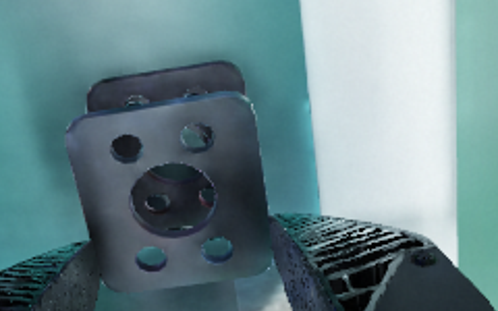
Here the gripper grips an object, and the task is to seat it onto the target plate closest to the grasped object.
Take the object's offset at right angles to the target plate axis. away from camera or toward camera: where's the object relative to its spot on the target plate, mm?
toward camera, 3.1 mm
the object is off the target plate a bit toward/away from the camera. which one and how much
toward, 3.1 mm
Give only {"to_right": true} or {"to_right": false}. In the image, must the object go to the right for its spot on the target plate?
{"to_right": true}
